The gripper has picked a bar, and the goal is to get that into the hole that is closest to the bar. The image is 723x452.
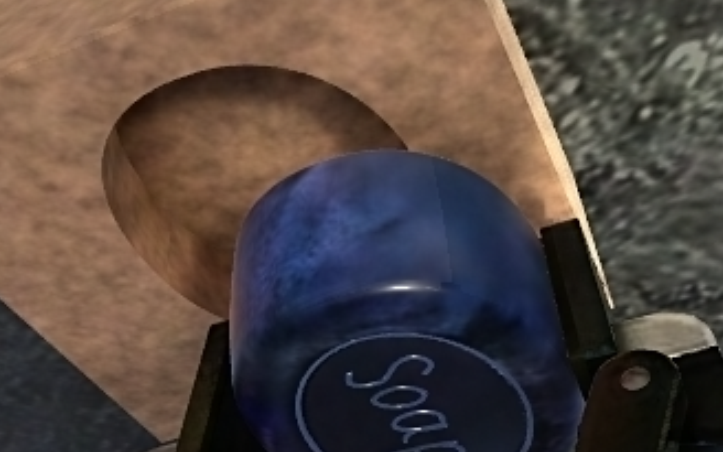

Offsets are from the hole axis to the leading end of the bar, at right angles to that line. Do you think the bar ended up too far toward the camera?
No
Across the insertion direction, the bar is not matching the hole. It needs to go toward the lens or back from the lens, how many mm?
Toward the lens, 4.9 mm.
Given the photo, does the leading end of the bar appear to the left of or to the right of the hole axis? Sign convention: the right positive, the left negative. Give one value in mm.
21.6
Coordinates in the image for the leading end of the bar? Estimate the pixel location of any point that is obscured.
[399, 280]
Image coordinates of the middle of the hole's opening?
[279, 217]
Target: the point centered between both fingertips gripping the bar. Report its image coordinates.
[409, 304]
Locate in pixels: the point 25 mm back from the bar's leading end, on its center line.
[415, 401]
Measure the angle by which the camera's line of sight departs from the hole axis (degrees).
48 deg
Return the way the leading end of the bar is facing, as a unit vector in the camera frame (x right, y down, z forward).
[-0.09, -0.67, 0.74]
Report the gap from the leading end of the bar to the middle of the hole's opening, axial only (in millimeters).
13.3 mm
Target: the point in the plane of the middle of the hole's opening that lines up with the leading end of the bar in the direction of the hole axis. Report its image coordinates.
[393, 226]
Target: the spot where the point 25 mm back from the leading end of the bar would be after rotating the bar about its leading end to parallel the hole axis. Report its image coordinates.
[414, 401]
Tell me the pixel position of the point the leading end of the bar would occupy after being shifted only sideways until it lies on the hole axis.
[280, 272]
